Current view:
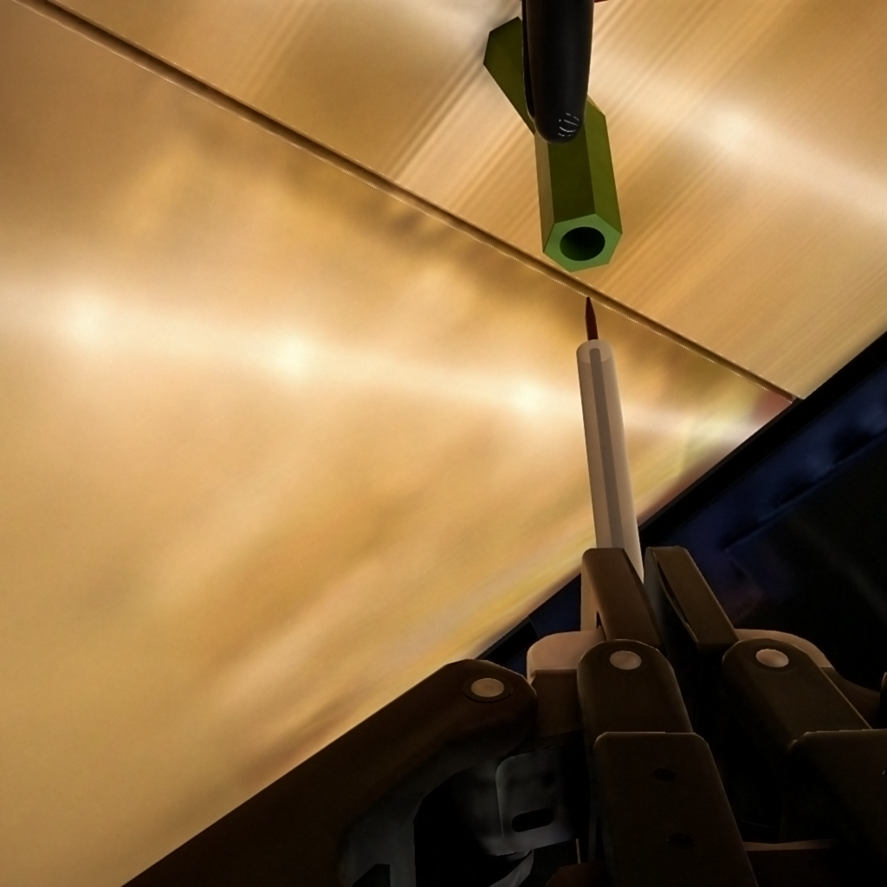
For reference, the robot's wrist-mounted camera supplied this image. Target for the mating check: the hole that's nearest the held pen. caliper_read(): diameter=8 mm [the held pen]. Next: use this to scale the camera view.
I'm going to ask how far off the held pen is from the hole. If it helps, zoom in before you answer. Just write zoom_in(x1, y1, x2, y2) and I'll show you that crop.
zoom_in(430, 200, 660, 430)
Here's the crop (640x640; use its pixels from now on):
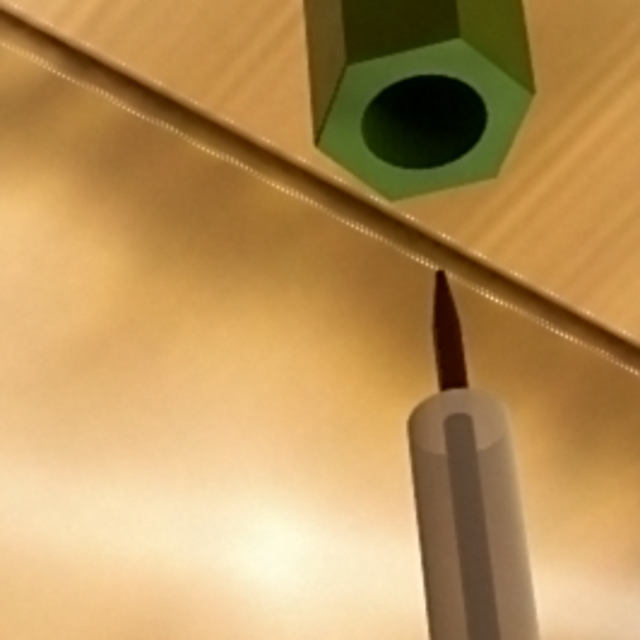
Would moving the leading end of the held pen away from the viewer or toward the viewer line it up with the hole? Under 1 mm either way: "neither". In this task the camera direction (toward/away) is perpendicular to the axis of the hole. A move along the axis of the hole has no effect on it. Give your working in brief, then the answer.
Leading end at [440, 272], hole at [424, 122]
Gap along the axis ≈ 14.1 mm
Pushed straight in, it lands at [427, 152]
Its miss has a component of 29.9 px away from the viewer
Scale that way ≈ 8.85 px/mm
Offset = 29.9 / 8.85 = 3.4 mm
So: Toward
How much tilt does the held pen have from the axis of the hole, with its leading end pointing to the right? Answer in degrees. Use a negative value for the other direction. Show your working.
Leading end at [440, 272]
30 mm back along its center line: [475, 564]
If it were straight, that would be at [471, 561]
The difference has a component of 2.9 px to the right
At about 13.51 px/mm, that's 2.9 / 13.51 = 0.2 mm
Its rear end leans asin(0.2 / 30) = 0° that way
So: 0
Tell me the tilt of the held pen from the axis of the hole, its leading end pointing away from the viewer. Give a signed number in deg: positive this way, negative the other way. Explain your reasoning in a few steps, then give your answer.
Leading end at [440, 272]
30 mm back along its center line: [475, 564]
If it were straight, that would be at [471, 561]
The difference has a component of 3.4 px away from the viewer
At about 8.22 px/mm, that's 3.4 / 8.22 = 0.4 mm
Its rear end leans asin(0.4 / 30) = 1° that way, so its leading end points toward the viewer
So: -1
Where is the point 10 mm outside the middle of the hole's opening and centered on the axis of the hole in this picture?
[433, 207]
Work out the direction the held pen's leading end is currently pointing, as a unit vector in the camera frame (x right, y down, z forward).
[0.00, -0.82, 0.58]
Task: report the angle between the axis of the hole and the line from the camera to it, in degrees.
43 degrees
